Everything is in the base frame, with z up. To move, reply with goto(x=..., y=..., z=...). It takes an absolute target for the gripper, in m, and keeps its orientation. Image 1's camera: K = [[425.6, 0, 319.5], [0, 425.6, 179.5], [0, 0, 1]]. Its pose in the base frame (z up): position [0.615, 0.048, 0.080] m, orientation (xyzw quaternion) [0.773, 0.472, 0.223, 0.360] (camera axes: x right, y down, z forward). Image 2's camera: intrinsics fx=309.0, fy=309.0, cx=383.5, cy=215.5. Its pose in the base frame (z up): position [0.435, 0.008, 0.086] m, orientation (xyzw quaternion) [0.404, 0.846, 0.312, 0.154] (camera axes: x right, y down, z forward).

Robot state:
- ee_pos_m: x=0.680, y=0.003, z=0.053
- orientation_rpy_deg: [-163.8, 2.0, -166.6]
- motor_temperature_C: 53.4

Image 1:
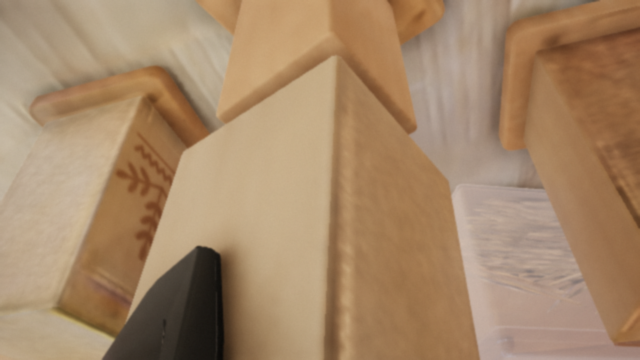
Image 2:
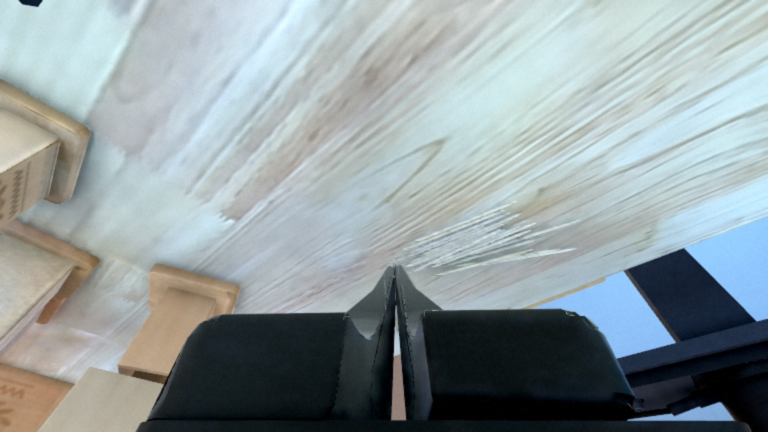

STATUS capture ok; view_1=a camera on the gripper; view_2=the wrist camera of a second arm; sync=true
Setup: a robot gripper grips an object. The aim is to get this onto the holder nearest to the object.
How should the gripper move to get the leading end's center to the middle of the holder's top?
goto(x=0.672, y=0.007, z=0.049)
